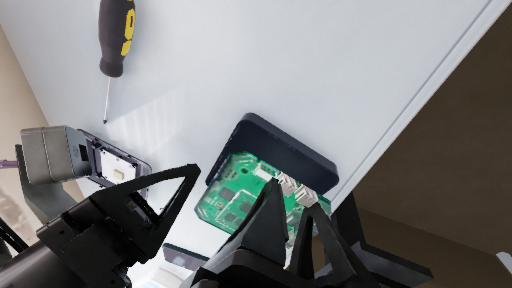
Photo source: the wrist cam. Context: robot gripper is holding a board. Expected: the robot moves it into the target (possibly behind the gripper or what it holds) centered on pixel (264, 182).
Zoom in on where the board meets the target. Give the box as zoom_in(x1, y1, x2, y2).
zoom_in(150, 0, 410, 260)
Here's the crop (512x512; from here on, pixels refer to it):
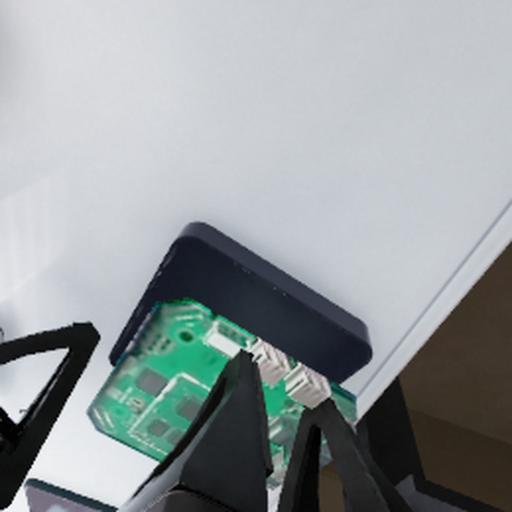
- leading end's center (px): (211, 413)
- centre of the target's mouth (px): (224, 358)
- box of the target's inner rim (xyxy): [106, 230, 379, 447]
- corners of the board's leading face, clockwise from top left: (167, 284), (373, 406), (241, 501), (79, 420)
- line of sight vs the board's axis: 51°
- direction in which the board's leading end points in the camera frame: [0.15, -0.50, 0.85]
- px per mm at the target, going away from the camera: 1.3
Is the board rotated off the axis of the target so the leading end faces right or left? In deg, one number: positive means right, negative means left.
-4
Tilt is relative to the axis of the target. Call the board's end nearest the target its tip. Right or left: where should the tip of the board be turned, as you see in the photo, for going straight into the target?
right
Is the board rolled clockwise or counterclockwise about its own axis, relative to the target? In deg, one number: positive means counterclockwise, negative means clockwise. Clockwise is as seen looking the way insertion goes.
-1
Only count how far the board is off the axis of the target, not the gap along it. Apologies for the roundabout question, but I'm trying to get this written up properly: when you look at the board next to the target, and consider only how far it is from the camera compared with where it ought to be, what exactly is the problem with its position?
It's too far from the camera
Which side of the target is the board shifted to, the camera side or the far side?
The far side, 7 mm.
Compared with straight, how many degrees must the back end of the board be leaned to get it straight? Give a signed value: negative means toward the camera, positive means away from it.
+3°
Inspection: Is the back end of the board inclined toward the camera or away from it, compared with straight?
The back end is inclined 3° toward the camera.
